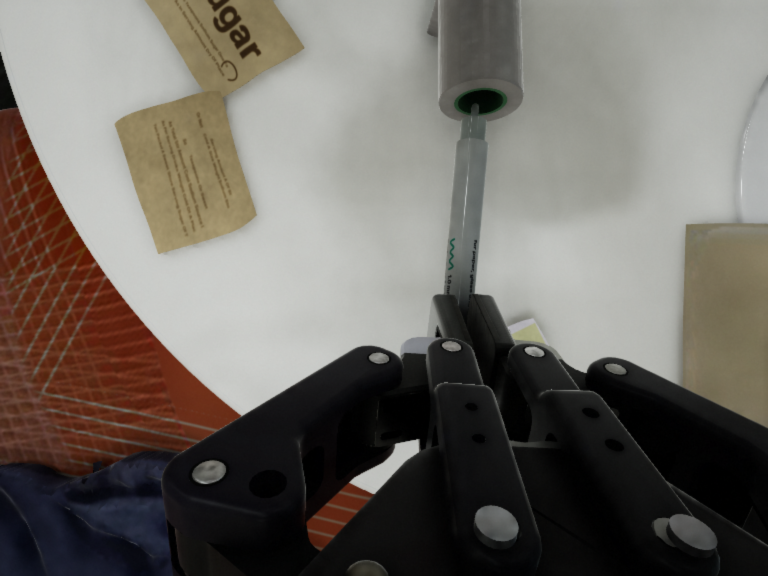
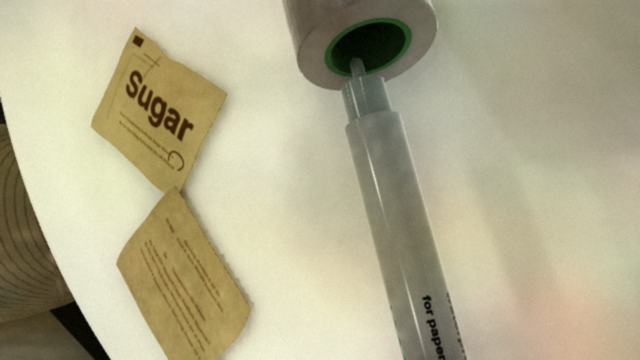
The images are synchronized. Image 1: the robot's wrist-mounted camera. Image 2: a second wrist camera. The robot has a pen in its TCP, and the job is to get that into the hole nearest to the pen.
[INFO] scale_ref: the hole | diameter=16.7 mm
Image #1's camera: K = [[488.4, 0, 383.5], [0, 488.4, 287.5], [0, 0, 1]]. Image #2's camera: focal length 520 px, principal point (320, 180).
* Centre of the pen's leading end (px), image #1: (475, 103)
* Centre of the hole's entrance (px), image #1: (480, 102)
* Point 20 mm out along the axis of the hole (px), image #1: (481, 153)
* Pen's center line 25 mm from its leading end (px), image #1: (469, 170)
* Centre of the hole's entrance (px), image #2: (368, 49)
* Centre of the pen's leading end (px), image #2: (354, 58)
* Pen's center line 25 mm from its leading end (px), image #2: (384, 167)
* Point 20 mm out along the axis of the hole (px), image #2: (394, 128)
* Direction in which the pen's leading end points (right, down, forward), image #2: [-0.21, -0.94, 0.28]
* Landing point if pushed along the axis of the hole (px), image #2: (352, 50)
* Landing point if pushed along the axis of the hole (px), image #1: (475, 98)

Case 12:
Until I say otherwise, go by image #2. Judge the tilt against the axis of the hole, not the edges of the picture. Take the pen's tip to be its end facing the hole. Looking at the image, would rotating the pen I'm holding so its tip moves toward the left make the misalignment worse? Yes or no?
No

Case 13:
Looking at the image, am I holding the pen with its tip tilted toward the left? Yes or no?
No

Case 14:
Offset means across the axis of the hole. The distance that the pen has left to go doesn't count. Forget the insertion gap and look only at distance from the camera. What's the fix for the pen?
Move it away from the camera.

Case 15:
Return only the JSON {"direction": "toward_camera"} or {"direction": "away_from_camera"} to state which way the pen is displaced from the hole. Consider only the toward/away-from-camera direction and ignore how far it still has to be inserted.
{"direction": "toward_camera"}

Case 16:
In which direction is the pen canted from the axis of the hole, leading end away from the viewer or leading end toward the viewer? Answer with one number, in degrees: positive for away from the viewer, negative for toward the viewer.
-6.3

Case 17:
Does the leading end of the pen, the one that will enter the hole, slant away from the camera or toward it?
toward

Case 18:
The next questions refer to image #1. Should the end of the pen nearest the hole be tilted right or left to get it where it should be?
left

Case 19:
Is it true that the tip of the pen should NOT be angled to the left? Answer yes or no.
no

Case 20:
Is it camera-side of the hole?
Yes.

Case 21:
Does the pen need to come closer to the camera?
No.
